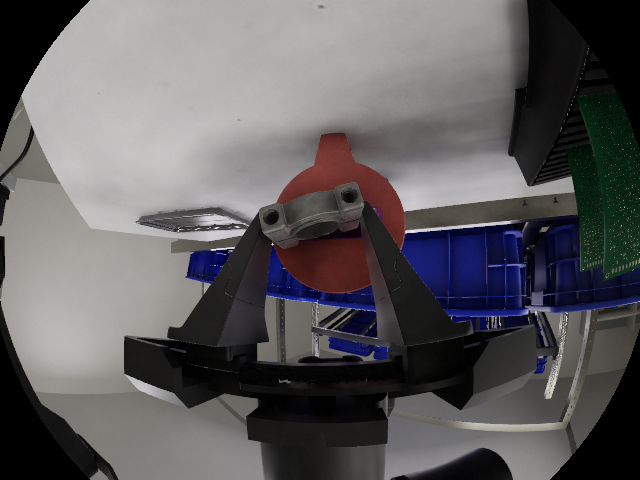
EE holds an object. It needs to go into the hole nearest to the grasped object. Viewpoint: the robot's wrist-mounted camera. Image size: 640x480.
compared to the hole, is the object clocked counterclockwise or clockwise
counterclockwise
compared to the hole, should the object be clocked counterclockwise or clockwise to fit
clockwise
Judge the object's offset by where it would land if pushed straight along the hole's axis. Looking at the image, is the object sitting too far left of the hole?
Yes
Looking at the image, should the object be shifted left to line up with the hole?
No
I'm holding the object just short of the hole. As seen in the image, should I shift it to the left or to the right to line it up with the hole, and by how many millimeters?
To the right, 11 mm
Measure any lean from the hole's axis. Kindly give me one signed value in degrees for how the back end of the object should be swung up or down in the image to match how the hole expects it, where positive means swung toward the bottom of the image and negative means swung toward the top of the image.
+6°
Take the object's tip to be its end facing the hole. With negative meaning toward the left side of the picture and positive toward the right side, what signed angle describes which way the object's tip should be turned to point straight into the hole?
+6°
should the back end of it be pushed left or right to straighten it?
left
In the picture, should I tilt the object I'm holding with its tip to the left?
No
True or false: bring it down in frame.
False
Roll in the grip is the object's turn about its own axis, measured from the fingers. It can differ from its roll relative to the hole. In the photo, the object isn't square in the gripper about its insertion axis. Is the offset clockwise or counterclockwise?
Counterclockwise
